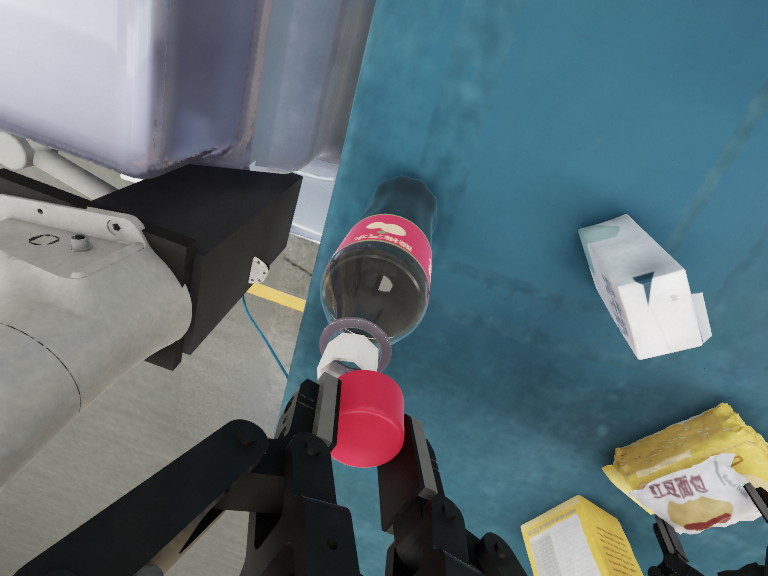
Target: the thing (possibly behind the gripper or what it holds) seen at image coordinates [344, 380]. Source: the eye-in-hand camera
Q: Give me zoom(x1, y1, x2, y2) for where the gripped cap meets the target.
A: zoom(270, 290, 470, 490)
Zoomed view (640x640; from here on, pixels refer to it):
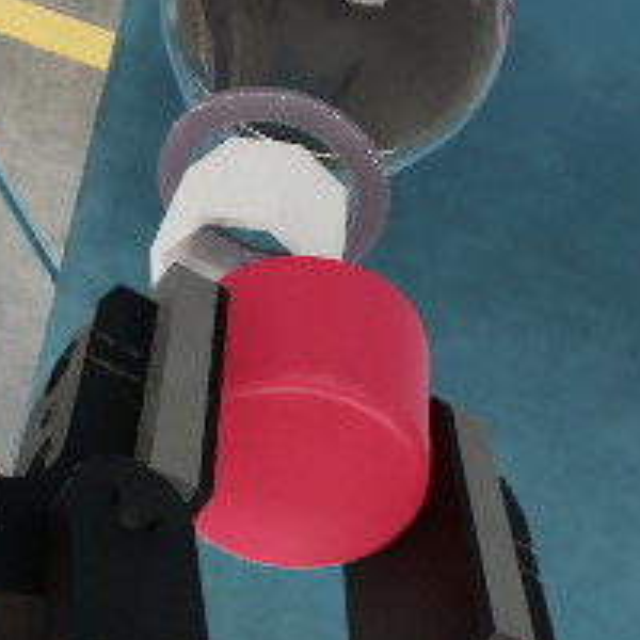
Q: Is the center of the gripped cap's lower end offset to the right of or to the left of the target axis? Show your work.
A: Leading end at (304, 353), target at (237, 288)
Gap along the axis ≈ 11.3 mm
Pushed straight on, it lands at (320, 292)
Its miss has a component of 80.5 px to the right
Scale that way ≈ 7.67 px/mm
Offset = 80.5 / 7.67 = 10.5 mm
Answer: right
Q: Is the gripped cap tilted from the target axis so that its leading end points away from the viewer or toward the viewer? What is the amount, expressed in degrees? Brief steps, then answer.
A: Leading end at (304, 353)
20 mm back along its center line: (292, 480)
If it were straight, that would be at (270, 479)
The difference has a component of 5.1 px toward the viewer
At about 6.31 px/mm, that's 5.1 / 6.31 = 0.8 mm
Its tail end leans asin(0.8 / 20) = 2° that way, so its leading end points away from the viewer
Answer: away, 2°
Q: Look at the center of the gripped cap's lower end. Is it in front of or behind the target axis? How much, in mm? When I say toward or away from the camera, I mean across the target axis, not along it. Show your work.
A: Leading end at (304, 353), target at (237, 288)
Gap along the axis ≈ 11.3 mm
Pushed straight on, it lands at (320, 292)
Its miss has a component of 21.1 px toward the viewer
Scale that way ≈ 5.82 px/mm
Offset = 21.1 / 5.82 = 3.6 mm
Answer: in front, 3.6 mm
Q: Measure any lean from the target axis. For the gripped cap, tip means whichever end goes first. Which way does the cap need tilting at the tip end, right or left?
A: Right
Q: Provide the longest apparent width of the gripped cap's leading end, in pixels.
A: 245 px
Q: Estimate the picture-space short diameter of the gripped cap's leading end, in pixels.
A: 186 px
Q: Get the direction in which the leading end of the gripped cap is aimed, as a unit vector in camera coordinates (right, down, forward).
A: [0.03, -0.47, 0.88]
